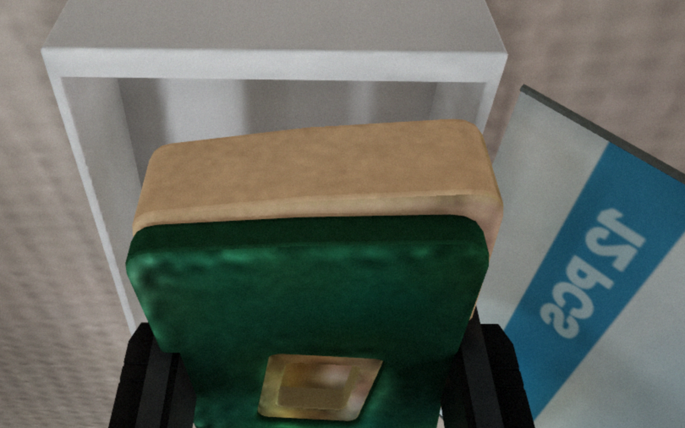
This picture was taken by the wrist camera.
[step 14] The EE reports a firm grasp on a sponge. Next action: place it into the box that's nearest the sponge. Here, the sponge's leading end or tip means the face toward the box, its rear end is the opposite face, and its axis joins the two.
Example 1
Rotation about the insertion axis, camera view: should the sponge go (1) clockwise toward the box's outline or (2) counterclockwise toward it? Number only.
1

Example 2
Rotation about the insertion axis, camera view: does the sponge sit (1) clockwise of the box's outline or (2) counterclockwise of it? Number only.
2

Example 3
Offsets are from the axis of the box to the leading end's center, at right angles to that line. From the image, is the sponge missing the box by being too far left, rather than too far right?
No

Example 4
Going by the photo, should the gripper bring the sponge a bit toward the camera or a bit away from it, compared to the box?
A bit toward the camera, 0.8 mm.

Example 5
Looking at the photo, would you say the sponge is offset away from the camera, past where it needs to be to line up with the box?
Yes

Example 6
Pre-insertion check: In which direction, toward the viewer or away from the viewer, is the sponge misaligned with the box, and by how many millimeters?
Away from the viewer, 0.8 mm
